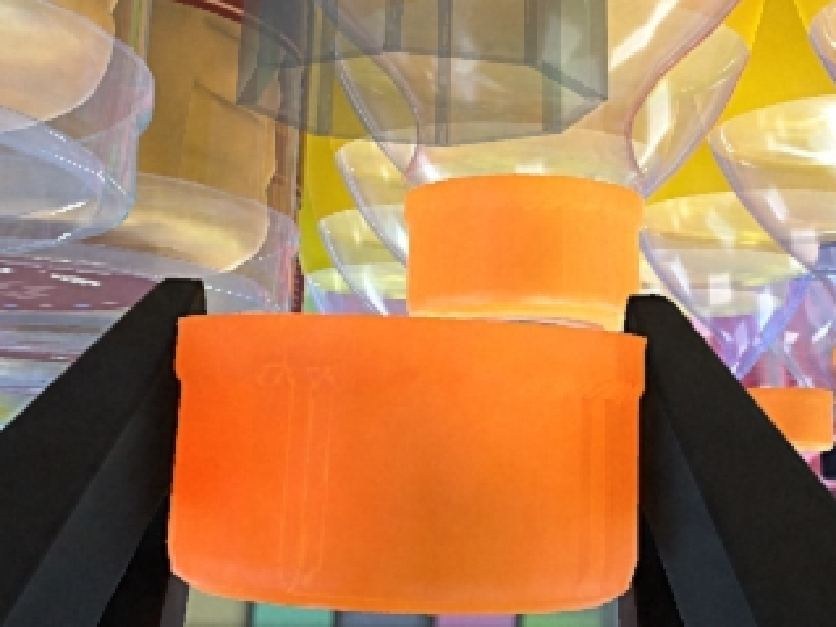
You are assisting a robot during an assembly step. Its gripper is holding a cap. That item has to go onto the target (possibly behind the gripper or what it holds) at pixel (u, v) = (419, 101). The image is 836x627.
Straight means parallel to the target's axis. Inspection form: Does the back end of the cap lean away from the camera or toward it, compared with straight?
The back end leans 4.1° away from the camera.

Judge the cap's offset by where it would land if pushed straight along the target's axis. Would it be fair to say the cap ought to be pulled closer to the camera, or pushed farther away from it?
pulled
